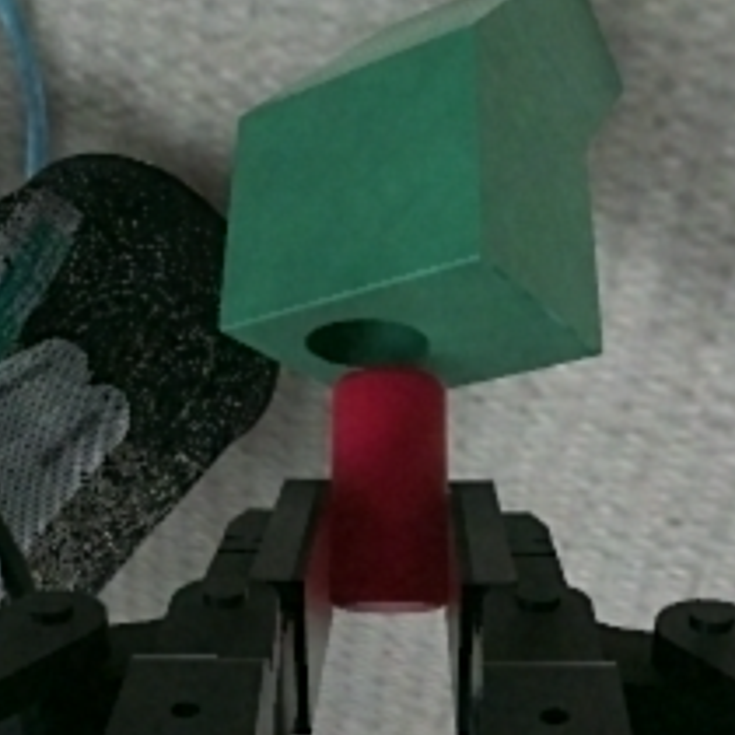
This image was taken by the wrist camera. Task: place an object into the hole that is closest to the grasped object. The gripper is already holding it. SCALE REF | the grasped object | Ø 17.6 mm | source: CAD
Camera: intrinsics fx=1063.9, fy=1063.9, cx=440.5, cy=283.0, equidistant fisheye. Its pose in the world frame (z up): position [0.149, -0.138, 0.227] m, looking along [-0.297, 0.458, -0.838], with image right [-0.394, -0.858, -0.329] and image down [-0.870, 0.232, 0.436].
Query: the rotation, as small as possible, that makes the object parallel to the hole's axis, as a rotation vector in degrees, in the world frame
[0, 1, 0]

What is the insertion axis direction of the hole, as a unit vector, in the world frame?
[0.65, 0.00, -0.76]

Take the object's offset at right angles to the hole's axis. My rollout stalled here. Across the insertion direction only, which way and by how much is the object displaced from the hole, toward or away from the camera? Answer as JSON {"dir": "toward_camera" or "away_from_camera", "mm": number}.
{"dir": "away_from_camera", "mm": 8.0}

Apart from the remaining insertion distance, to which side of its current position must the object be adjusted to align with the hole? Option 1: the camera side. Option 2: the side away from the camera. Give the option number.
1
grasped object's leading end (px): [389, 382]
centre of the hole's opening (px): [367, 344]
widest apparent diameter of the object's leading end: 113 px
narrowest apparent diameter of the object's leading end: 38 px
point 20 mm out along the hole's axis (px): [365, 475]
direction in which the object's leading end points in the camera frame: [-0.02, -0.91, 0.42]
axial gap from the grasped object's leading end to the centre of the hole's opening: 3.0 mm
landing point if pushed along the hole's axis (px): [389, 364]
